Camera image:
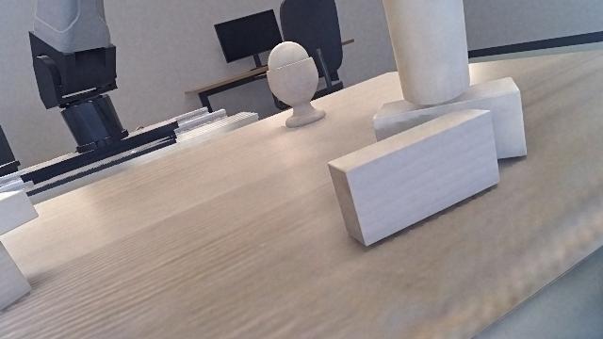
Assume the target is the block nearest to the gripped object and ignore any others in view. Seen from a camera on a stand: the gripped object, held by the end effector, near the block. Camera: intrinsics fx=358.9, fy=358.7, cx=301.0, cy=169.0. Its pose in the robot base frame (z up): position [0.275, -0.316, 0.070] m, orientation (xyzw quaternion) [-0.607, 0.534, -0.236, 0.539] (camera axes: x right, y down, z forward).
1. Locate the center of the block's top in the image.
(440, 97)
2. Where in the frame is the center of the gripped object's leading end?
(435, 87)
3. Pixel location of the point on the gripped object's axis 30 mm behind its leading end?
(425, 25)
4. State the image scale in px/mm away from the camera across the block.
0.5
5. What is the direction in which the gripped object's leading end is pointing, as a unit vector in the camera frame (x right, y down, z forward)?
[0.35, 0.76, 0.55]
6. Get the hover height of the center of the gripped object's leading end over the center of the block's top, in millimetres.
5.2 mm
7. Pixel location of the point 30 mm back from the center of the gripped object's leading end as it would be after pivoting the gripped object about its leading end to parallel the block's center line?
(423, 22)
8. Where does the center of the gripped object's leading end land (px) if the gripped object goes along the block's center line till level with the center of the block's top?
(437, 98)
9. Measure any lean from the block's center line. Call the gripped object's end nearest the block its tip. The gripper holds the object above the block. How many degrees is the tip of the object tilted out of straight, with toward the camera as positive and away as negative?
-17°
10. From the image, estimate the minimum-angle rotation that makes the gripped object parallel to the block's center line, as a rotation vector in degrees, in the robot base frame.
[-1, 17, 0]
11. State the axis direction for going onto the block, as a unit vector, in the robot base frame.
[0.00, 0.00, -1.00]
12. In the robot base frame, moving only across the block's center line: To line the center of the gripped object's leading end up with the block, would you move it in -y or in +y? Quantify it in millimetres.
-y, 1.6 mm
